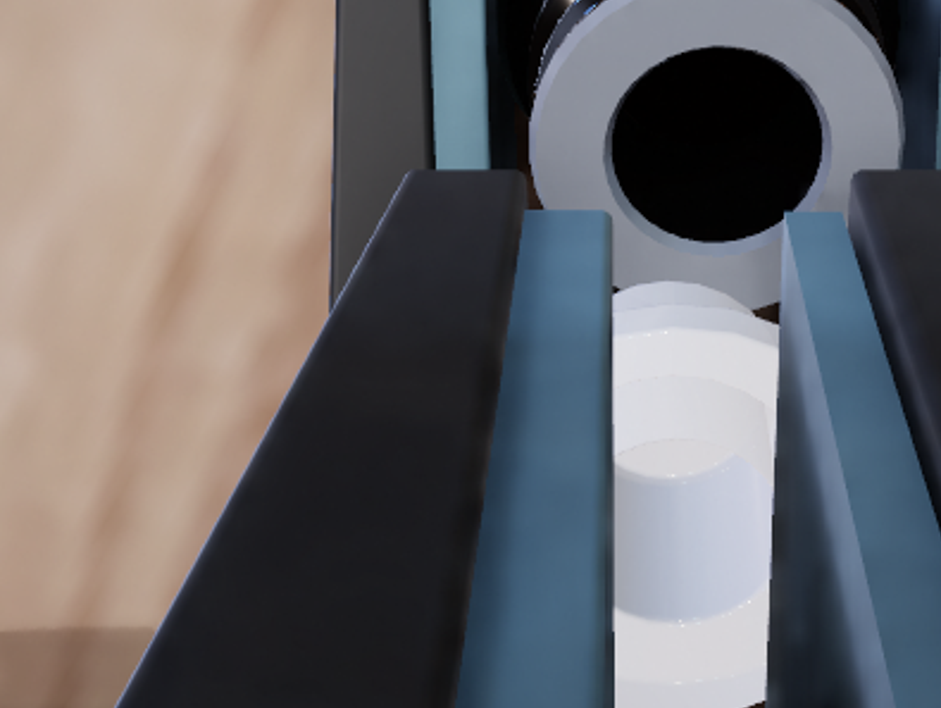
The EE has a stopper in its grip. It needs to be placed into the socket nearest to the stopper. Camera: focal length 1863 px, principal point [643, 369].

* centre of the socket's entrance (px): [717, 154]
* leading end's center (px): [668, 385]
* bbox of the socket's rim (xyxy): [609, 51, 825, 251]
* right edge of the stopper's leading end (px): [785, 374]
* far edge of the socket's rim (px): [726, 251]
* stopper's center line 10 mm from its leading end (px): [674, 502]
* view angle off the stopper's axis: 27°
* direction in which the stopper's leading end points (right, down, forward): [-0.01, -0.44, 0.90]
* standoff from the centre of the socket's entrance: 17.6 mm
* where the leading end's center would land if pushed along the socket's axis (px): [657, 209]
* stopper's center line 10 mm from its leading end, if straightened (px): [676, 518]
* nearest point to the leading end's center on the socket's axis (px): [740, 322]
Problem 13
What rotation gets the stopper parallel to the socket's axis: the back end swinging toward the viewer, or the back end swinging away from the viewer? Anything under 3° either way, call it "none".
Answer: away
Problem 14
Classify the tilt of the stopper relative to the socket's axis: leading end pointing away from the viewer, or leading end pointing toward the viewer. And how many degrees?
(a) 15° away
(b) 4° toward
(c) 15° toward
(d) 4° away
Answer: d
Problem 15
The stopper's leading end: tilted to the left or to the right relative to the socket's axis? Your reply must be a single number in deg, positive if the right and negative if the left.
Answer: 0
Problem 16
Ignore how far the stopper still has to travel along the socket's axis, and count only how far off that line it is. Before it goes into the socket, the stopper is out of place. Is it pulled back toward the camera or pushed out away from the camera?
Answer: Pushed out
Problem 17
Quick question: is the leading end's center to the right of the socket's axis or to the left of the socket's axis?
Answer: left
